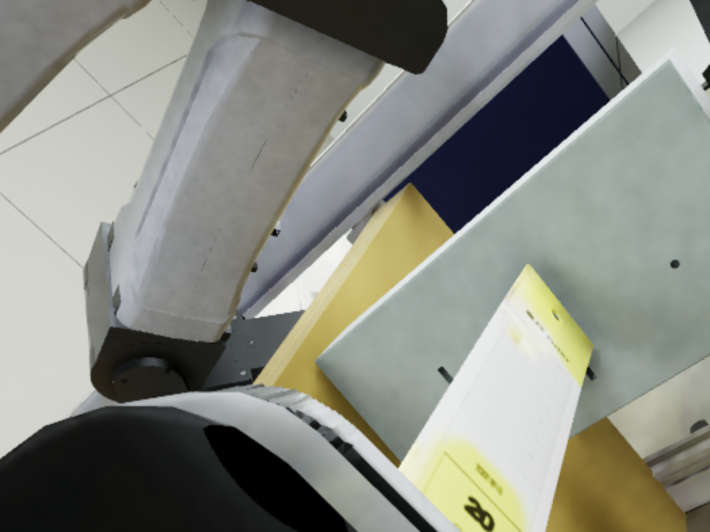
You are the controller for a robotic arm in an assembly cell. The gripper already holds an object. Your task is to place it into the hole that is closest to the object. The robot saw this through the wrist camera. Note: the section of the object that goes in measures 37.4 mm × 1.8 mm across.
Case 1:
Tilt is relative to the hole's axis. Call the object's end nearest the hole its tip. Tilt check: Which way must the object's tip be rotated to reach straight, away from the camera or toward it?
The tip must be rotated 4° toward the camera.

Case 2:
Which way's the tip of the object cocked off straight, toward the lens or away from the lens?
Away

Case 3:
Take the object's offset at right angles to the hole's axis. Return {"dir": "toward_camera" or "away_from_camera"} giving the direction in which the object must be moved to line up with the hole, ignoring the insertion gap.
{"dir": "away_from_camera"}

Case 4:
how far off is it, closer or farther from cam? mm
closer, 14.4 mm

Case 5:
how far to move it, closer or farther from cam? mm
farther, 14.4 mm

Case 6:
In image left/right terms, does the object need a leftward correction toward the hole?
No

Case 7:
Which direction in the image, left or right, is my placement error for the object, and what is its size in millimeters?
Left, 5.7 mm
